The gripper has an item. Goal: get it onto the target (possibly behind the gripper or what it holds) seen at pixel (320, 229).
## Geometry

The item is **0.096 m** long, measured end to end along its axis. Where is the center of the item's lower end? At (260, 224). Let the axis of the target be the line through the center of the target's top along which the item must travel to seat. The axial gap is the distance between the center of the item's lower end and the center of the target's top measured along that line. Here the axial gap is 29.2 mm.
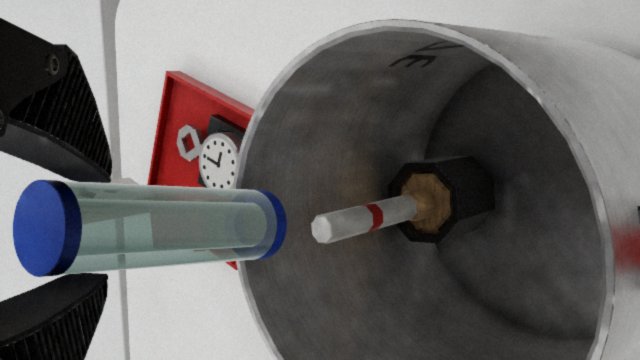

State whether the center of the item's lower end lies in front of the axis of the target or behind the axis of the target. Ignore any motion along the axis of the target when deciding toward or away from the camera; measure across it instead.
Behind
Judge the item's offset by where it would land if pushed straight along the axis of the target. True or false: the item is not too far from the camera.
False
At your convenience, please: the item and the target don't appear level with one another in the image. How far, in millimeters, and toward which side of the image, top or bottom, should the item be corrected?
Toward the bottom, 8.2 mm
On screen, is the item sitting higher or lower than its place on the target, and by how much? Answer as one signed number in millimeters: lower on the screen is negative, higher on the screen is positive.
+8.2 mm
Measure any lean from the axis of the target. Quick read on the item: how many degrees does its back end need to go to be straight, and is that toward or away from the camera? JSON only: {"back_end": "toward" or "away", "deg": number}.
{"back_end": "away", "deg": 6.2}
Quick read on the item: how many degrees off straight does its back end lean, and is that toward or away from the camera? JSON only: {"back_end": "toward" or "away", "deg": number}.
{"back_end": "toward", "deg": 6.2}
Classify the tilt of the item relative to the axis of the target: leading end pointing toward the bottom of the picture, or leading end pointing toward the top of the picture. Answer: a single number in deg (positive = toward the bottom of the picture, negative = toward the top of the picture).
7.8
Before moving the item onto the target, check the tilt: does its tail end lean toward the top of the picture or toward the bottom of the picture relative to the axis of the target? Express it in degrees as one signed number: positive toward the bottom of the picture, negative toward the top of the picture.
-7.8
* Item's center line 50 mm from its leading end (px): (163, 226)
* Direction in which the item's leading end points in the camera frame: [0.60, 0.04, 0.80]
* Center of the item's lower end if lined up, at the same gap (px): (273, 242)
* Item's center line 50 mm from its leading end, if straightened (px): (157, 248)
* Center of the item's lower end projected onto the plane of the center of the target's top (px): (308, 213)
